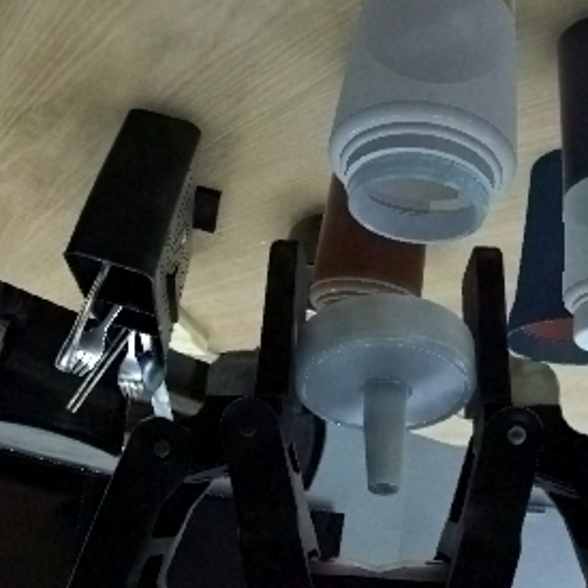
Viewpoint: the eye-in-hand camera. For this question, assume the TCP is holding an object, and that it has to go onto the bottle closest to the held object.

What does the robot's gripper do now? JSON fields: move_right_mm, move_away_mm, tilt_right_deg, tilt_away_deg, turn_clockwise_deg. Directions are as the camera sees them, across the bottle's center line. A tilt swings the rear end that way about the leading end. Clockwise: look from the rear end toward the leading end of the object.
{"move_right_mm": 3.2, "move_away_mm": -2.4, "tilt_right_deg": -6, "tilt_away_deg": 21, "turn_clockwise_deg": 0}
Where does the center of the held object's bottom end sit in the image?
(385, 351)
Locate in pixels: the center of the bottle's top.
(416, 212)
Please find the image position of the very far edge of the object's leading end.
(383, 397)
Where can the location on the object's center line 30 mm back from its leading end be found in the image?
(384, 474)
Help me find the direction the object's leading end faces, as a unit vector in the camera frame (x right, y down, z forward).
[0.01, -0.75, 0.66]
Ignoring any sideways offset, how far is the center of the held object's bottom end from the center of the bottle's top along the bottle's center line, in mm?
35.1 mm
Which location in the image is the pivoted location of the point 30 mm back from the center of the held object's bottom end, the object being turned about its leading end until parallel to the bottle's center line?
(367, 484)
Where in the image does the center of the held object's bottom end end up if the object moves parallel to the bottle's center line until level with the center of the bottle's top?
(402, 215)
